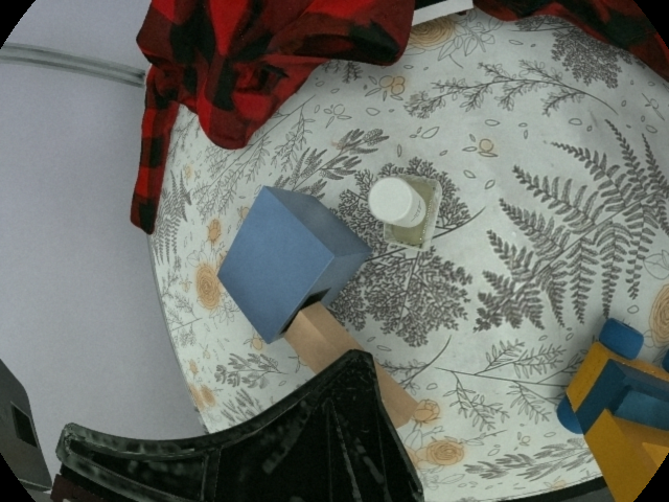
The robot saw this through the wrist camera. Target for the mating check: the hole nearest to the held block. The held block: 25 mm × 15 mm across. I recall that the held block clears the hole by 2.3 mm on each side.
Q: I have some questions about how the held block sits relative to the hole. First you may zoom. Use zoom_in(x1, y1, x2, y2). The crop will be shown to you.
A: zoom_in(220, 240, 410, 430)
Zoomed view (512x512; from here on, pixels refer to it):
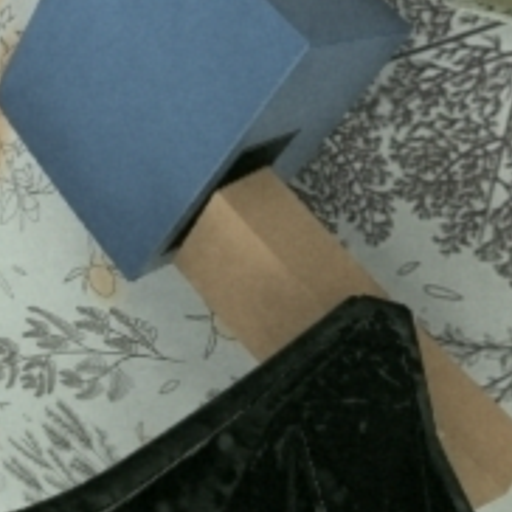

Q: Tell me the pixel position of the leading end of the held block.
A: (218, 214)

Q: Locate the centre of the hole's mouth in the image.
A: (230, 193)

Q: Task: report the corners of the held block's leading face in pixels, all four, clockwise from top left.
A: (215, 190), (268, 163), (220, 234), (170, 262)

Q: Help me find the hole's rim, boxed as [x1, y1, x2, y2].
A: [166, 134, 295, 250]

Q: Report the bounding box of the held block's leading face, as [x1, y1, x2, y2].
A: [170, 163, 268, 262]

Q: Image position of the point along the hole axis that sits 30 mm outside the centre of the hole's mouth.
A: (332, 302)

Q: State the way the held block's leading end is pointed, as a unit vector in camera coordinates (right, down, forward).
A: [-0.67, -0.66, 0.35]

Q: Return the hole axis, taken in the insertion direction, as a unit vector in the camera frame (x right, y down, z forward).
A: [-0.68, -0.66, 0.33]

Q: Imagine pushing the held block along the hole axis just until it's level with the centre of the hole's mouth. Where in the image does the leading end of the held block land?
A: (211, 207)

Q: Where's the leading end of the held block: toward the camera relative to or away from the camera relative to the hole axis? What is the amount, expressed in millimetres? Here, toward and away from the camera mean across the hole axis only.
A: Unclear from this view: somewhere between 7 mm toward and 4 mm away. I'd look again from closer, or from another side.

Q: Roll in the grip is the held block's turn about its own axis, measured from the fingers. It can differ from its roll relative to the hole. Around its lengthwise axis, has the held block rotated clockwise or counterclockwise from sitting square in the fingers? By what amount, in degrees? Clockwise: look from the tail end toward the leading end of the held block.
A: Counterclockwise, 1 deg

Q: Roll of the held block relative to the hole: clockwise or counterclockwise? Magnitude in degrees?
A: Counterclockwise, 11 deg

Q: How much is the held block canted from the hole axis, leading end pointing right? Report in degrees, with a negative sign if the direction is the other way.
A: +1

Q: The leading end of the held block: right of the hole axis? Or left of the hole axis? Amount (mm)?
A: Left, 5 mm
